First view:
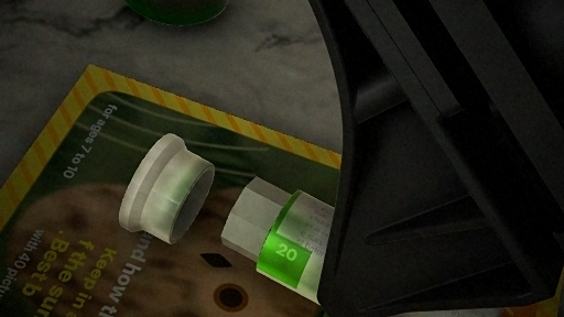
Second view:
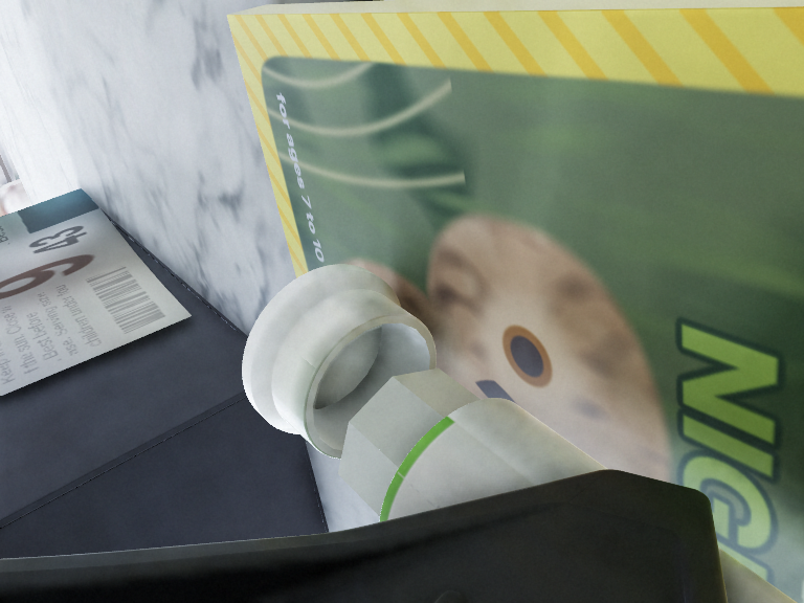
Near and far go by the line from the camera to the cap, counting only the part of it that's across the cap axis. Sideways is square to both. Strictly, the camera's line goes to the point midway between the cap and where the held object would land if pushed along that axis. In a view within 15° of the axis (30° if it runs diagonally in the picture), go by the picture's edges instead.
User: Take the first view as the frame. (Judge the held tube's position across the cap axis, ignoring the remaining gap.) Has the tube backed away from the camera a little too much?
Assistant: No
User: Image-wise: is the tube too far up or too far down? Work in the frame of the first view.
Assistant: Too far up
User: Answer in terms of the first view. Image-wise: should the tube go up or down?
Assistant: Down
